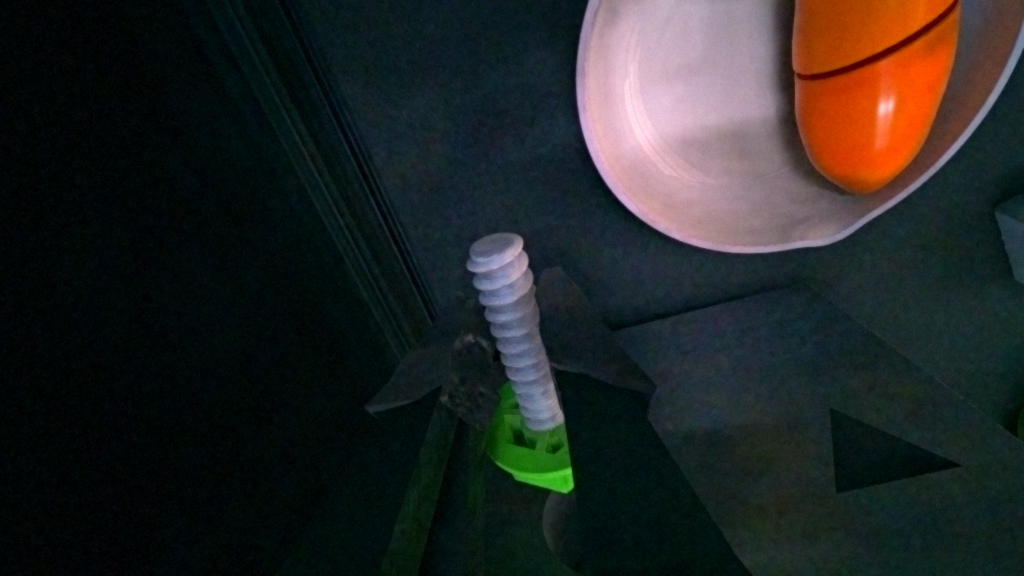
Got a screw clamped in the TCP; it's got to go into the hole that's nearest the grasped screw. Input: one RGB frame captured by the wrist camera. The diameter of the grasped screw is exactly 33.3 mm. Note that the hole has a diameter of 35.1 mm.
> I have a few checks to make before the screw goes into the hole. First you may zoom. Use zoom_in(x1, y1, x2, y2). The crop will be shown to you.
zoom_in(310, 36, 850, 576)
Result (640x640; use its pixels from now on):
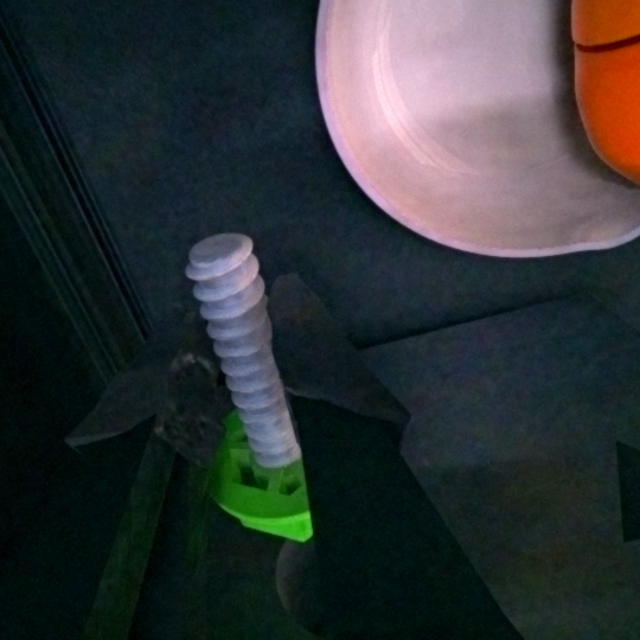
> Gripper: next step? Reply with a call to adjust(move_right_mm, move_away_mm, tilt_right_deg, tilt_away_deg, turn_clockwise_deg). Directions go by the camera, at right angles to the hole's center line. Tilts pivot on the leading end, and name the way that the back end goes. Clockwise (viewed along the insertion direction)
adjust(7.0, -2.2, 0, 5, 0)
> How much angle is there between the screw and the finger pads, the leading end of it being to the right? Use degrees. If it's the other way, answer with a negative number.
1.4
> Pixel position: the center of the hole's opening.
[349, 565]
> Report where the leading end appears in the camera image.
[293, 487]
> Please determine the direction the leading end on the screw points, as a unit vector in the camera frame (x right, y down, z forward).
[0.26, 0.81, 0.52]
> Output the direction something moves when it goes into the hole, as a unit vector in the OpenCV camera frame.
[0.26, 0.85, 0.45]
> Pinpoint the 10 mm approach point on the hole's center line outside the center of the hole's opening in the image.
[341, 537]
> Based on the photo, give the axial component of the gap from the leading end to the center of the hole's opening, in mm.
26.3 mm
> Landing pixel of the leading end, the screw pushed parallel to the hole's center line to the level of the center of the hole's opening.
[318, 565]
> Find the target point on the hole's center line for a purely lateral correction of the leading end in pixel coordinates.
[327, 485]
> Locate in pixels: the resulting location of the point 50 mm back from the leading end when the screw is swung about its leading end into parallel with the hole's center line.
[230, 284]
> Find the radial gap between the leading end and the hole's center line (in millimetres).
7.3 mm
